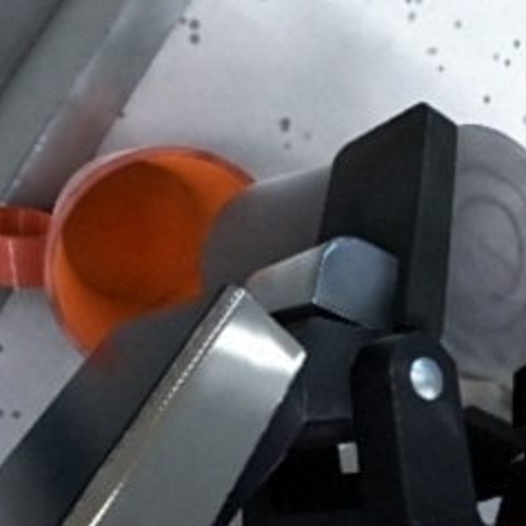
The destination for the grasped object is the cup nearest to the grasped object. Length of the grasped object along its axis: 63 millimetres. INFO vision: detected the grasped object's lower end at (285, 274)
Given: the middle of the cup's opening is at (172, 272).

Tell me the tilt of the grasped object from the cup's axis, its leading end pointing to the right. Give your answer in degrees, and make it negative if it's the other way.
-10

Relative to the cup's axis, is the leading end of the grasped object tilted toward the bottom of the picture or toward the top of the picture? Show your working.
Leading end at (285, 274)
50 mm back along its center line: (444, 259)
If it were straight, that would be at (410, 349)
The difference has a component of 76.4 px toward the top of the picture
At about 5.42 px/mm, that's 76.4 / 5.42 = 14.1 mm
Its back end leans asin(14.1 / 50) = 16° that way, so its leading end points toward the bottom of the picture
Answer: Down

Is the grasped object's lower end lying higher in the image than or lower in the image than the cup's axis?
Higher

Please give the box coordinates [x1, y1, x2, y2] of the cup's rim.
[53, 156, 282, 380]

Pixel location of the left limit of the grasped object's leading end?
(197, 284)

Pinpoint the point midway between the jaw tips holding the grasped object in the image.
(484, 187)

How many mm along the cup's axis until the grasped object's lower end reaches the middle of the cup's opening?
13.8 mm

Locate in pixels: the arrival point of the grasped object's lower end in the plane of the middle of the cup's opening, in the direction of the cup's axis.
(262, 259)

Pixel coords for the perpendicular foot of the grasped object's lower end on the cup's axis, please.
(190, 290)
